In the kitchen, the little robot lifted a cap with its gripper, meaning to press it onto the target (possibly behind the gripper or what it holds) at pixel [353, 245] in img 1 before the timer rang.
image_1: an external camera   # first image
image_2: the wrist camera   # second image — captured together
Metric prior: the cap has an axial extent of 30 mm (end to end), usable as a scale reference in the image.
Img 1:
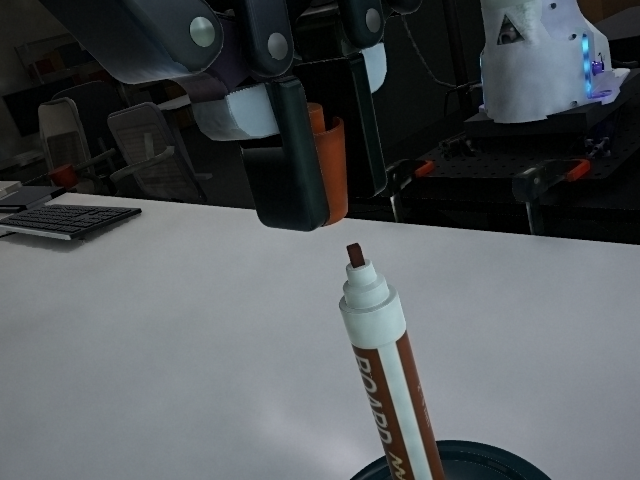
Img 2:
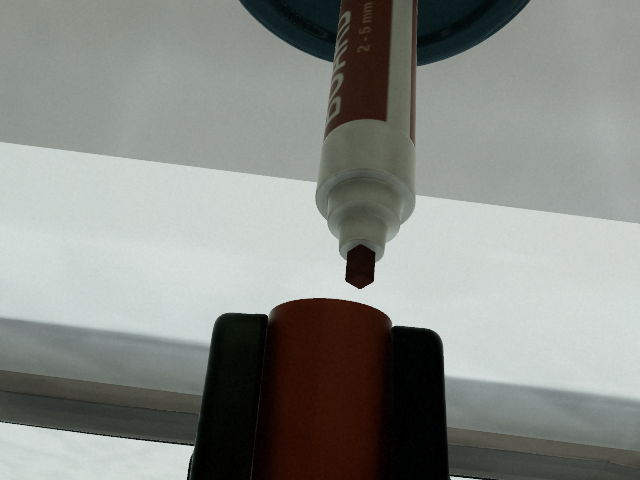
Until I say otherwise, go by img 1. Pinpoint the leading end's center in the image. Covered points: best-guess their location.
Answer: [315, 213]
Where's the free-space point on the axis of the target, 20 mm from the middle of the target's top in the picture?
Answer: [334, 180]
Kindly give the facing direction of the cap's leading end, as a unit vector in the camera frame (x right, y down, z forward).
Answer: [0.09, 0.87, 0.48]
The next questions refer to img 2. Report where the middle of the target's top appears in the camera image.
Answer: [359, 282]
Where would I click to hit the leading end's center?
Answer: [330, 319]
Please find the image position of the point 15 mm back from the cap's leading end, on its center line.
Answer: [323, 422]
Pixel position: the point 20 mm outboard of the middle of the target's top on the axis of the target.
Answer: [351, 393]
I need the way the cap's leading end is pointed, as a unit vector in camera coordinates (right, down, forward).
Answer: [0.07, -0.90, 0.43]
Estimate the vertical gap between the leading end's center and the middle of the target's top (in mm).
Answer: 11.8
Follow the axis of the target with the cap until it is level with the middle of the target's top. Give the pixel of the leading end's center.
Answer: [336, 255]
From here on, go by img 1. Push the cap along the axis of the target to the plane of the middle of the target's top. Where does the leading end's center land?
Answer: [327, 250]
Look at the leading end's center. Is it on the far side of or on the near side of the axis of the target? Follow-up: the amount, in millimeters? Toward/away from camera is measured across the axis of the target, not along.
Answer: 1.9 mm to the far side
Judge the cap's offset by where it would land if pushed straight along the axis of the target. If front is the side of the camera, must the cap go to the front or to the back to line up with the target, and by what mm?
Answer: To the front, 1.9 mm.
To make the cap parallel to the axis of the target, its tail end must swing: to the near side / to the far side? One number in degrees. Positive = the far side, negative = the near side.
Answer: 8
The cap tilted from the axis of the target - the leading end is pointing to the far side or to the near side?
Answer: far side
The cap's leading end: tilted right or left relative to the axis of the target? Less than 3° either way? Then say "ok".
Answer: left
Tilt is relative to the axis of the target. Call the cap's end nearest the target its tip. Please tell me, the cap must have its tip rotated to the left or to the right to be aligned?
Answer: To the right.
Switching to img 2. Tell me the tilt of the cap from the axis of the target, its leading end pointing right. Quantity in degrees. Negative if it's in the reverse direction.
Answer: -1
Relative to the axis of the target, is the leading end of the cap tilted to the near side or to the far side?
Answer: near side
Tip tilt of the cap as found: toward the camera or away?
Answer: As found, the tip is tilted 13° toward the camera.
